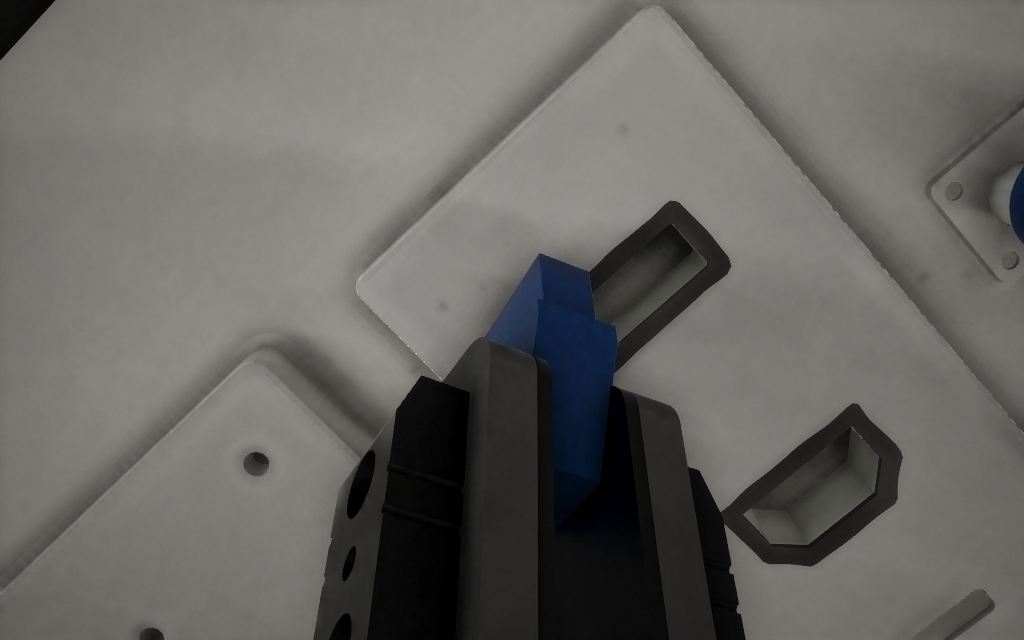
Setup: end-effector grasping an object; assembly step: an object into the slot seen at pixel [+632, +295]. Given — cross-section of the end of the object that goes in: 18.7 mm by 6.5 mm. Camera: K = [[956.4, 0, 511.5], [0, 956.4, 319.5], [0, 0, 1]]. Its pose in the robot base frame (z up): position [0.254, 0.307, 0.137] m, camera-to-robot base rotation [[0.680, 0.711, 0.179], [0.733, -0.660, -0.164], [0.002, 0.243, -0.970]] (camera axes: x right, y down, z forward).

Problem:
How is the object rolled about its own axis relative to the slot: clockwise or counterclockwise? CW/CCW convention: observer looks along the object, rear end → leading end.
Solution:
Counterclockwise

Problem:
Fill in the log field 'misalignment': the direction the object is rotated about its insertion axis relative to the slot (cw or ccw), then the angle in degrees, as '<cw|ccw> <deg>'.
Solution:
ccw 21

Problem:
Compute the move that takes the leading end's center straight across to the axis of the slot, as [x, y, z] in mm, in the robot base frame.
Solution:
[8.2, 10.4, 0.0]

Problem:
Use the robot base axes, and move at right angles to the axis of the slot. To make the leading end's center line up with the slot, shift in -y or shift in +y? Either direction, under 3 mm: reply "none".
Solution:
+y

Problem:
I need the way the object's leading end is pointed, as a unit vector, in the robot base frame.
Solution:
[-0.37, 0.31, -0.87]

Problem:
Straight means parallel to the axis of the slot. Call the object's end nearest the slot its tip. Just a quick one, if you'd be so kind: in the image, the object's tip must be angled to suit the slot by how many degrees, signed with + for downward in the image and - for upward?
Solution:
+29°

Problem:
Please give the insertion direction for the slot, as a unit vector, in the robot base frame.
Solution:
[0.00, 0.00, -1.00]

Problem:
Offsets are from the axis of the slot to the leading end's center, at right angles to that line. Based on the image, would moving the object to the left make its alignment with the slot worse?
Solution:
Yes

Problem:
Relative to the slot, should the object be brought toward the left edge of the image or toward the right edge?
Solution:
It should be brought toward the right edge.

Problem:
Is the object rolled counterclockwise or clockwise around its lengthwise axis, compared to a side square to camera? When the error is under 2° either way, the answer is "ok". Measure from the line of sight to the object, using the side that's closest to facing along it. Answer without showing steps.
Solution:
Clockwise

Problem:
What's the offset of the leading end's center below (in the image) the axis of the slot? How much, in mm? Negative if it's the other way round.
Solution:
1.1

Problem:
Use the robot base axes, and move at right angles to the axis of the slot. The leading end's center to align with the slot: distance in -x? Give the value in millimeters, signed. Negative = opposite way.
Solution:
-8.2
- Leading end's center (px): (527, 316)
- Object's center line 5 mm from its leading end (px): (529, 346)
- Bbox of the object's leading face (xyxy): [470, 252, 589, 373]
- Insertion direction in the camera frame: [0.00, -0.24, 0.97]
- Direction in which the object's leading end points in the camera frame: [-0.02, -0.68, 0.73]
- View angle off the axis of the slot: 15°

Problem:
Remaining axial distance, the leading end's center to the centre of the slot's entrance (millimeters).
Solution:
Can't tell exactly from nearly end-on: probably 1 to 14 mm. A side view would settle it.
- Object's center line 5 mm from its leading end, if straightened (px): (528, 327)
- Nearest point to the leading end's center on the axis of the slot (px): (639, 307)
